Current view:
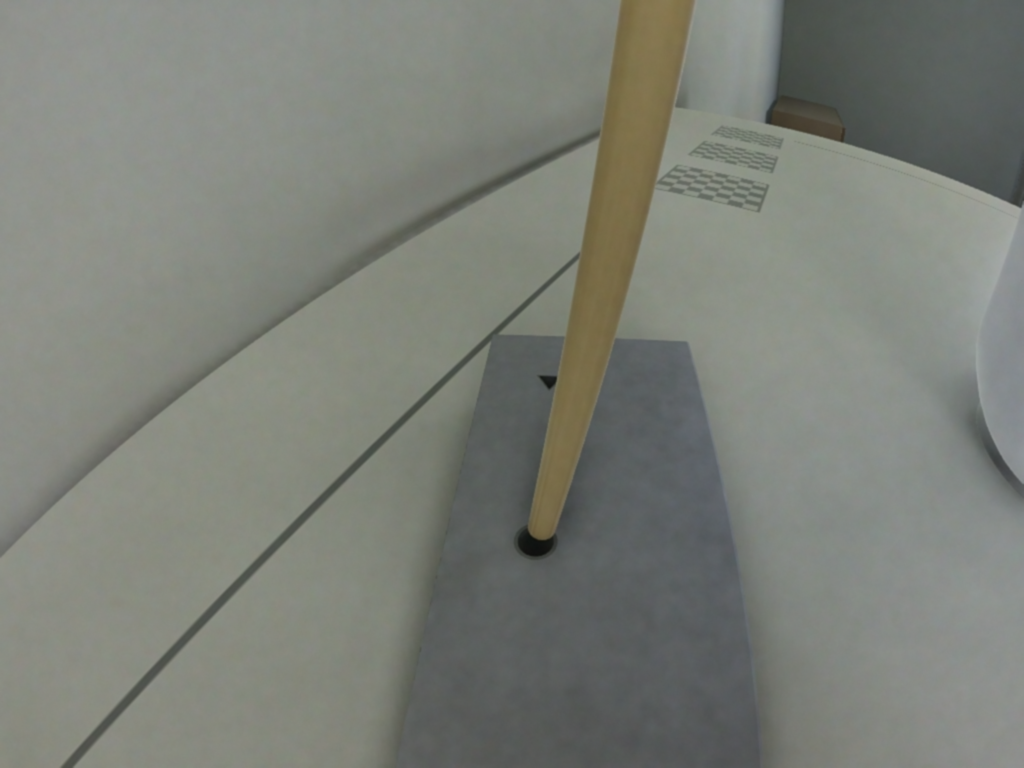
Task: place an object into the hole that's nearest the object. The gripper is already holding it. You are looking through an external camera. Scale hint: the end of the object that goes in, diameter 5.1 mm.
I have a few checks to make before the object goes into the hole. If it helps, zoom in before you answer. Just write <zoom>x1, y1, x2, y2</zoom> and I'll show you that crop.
<zoom>470, 440, 630, 600</zoom>
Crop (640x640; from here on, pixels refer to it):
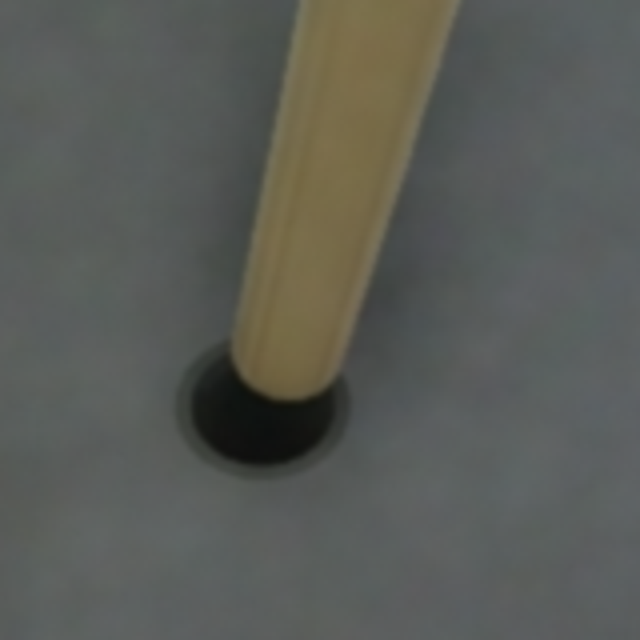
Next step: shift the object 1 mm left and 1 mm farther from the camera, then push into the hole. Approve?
Not yet. That move goes the wrong way. Tilt the object's upper end 6 degrees left and 8 degrees farther from the camera, pivoting on its lower end. Move the object 1 mm left and 1 mm closer to the camera. Then slide it straight in.
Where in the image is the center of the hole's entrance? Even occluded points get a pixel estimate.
(262, 405)
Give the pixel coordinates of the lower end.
(285, 356)
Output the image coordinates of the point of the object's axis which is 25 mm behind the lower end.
(366, 46)
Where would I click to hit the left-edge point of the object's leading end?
(229, 354)
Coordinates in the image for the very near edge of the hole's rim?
(262, 466)
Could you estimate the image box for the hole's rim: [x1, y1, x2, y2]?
[189, 345, 335, 466]
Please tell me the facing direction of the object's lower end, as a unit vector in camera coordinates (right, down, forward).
[-0.07, 0.66, 0.74]
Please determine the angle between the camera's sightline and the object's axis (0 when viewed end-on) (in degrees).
26 degrees
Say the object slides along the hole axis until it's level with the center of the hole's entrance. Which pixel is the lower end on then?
(285, 382)
